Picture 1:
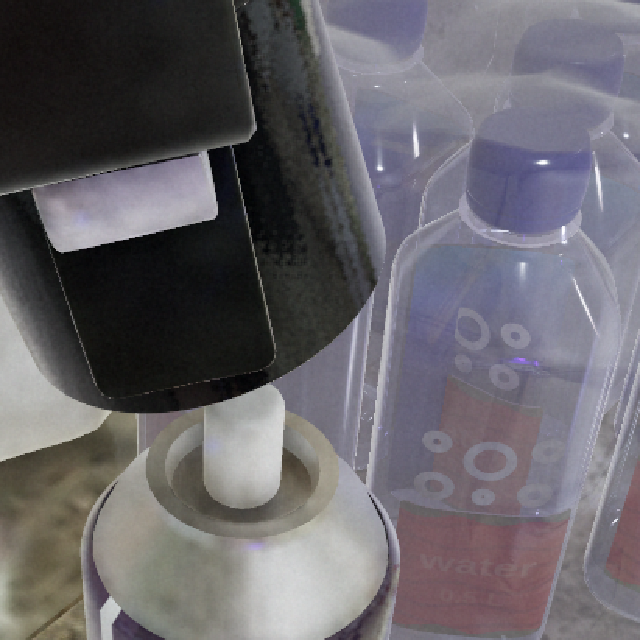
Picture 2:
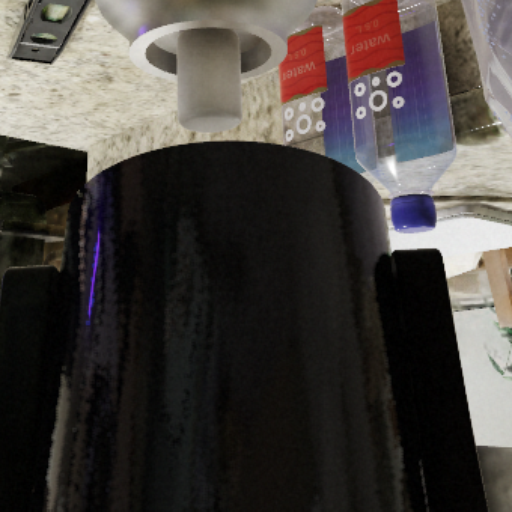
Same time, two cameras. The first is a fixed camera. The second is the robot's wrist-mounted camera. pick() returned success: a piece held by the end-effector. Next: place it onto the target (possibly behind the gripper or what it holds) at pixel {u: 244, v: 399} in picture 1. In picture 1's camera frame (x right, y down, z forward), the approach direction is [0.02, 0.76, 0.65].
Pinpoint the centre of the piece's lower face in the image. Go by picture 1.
[201, 279]
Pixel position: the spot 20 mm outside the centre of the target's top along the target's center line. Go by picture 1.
[248, 291]
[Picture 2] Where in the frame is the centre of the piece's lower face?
[227, 228]
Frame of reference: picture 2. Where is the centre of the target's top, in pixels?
[210, 124]
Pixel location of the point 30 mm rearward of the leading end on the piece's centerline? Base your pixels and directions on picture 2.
[229, 421]
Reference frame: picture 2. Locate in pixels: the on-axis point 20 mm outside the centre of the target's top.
[212, 234]
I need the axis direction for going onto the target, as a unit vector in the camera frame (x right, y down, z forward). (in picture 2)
[-0.04, -0.93, 0.37]
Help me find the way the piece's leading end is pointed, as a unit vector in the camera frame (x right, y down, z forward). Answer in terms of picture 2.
[-0.02, -0.78, 0.63]
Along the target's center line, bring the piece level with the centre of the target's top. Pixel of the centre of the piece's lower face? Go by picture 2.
[224, 113]
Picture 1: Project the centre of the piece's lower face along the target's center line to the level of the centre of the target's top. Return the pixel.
[200, 388]
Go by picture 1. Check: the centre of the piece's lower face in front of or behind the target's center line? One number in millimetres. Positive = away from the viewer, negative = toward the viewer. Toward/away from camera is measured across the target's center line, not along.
+2.3
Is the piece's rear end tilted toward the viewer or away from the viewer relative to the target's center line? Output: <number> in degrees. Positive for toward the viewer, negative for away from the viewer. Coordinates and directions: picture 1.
+2
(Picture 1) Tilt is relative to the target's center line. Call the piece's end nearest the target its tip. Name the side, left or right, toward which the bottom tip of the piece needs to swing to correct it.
left
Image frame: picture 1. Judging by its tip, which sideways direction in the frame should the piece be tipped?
Left
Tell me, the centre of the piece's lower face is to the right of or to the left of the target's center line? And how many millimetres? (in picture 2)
Right, 2.6 mm
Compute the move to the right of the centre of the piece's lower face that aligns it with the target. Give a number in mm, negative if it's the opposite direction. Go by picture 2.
-2.6
